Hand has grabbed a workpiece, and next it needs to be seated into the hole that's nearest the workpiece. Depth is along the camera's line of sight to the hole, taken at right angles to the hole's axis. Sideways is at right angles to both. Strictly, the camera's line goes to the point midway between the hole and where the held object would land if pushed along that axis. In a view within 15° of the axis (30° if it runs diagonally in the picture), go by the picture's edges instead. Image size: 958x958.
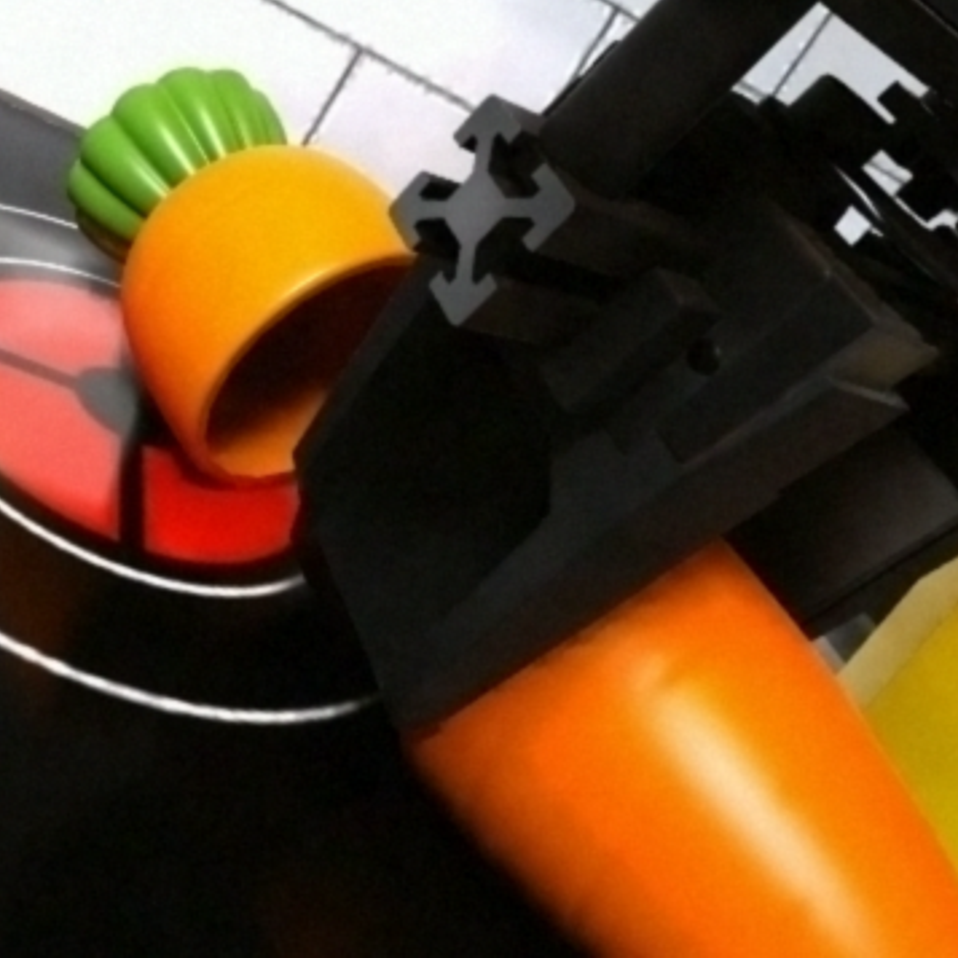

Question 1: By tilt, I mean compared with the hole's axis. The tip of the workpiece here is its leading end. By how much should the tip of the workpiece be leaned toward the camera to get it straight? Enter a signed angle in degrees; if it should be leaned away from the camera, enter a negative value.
10°
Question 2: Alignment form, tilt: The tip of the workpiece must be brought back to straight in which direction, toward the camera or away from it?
The tip must be brought back 10° toward the camera.
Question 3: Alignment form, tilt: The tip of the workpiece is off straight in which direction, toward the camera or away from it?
The tip is off straight by 10° away from the camera.
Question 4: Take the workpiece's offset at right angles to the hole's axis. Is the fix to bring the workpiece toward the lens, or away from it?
Toward the lens, 4 mm.
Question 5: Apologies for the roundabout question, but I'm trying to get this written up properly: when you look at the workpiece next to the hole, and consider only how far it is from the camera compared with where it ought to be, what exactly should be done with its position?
Move it closer to the camera
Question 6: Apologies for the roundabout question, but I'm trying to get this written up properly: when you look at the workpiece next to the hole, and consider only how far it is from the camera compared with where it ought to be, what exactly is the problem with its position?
It's too far from the camera
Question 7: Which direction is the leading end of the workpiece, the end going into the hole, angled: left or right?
left
